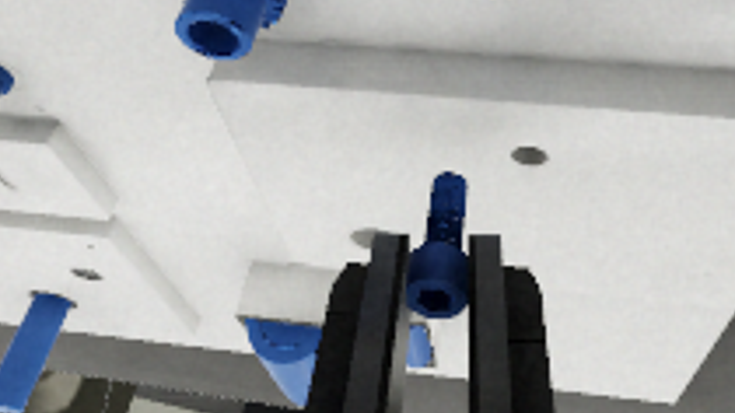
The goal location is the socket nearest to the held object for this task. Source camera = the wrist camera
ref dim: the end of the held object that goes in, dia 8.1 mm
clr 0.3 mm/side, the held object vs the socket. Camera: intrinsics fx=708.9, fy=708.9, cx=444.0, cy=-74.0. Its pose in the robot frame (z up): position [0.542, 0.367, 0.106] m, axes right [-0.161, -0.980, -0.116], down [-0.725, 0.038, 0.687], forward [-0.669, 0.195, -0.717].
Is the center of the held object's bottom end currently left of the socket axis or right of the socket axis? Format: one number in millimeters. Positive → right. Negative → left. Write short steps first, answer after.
Leading end at (450, 182), socket at (529, 156)
Gap along the axis ≈ 10.7 mm
Pushed straight in, it lands at (455, 140)
Its miss has a component of 75.1 px left
Scale that way ≈ 4.22 px/mm
Offset = 75.1 / 4.22 = 17.8 mm
Final answer: -17.8

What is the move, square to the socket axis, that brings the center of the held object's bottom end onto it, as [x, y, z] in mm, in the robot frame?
[-7.0, -16.9, 0.0]

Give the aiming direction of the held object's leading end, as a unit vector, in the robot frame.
[-0.26, 0.05, -0.96]

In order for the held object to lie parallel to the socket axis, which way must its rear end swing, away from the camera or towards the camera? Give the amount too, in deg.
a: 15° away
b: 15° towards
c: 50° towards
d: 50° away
a

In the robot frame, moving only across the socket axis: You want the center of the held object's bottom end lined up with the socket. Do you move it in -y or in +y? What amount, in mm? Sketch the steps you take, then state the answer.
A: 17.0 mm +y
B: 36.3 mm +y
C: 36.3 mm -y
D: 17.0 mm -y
Move right ≈ 17.8 mm, along [-0.15, -0.99, 0.00]
Move away from the camera ≈ 4.3 mm, along [-0.99, 0.15, 0.00]
y: 17.8 × -0.99 + 4.3 × 0.15 = -17.0 mm
Final answer: D

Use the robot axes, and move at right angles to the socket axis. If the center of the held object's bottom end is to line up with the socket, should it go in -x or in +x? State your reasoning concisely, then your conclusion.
Move right ≈ 17.8 mm, along [-0.15, -0.99, 0.00]
Move away from the camera ≈ 4.3 mm, along [-0.99, 0.15, 0.00]
x: 17.8 × -0.15 + 4.3 × -0.99 = -6.9 mm
Final answer: -x

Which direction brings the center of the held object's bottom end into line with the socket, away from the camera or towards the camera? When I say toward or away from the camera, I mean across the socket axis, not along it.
Away

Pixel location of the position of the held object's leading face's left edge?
(432, 181)

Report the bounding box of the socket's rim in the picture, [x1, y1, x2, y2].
[510, 147, 548, 166]

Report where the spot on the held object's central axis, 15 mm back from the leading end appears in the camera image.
(443, 239)

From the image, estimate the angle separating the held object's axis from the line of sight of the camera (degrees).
49

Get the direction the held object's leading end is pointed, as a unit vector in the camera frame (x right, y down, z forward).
[0.10, -0.47, 0.87]
